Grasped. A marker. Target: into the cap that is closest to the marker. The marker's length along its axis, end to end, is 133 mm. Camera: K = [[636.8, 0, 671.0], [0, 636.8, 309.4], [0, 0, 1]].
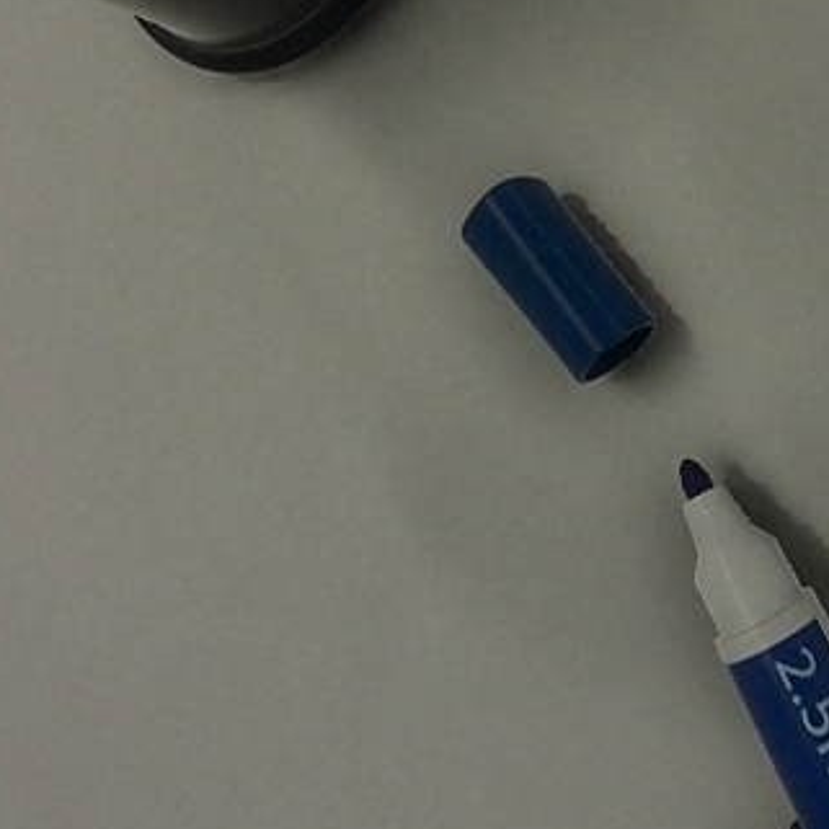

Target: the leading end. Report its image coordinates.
(684, 459)
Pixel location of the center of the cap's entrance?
(619, 353)
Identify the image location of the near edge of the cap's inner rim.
(613, 345)
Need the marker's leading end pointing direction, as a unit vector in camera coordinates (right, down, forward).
[-0.45, -0.83, 0.34]
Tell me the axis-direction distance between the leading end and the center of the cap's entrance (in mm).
19.5 mm
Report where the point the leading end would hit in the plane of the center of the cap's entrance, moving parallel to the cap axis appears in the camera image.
(607, 361)
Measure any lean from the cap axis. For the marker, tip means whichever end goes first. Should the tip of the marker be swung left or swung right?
It should be swung left.
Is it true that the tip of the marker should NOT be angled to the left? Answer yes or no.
no
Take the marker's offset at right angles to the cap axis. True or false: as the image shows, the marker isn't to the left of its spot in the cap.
False
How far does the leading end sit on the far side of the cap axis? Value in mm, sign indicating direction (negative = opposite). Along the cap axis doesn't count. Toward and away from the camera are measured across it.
-0.5
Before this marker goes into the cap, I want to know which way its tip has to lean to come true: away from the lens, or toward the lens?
Toward the lens
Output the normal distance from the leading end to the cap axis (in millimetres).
2.3 mm
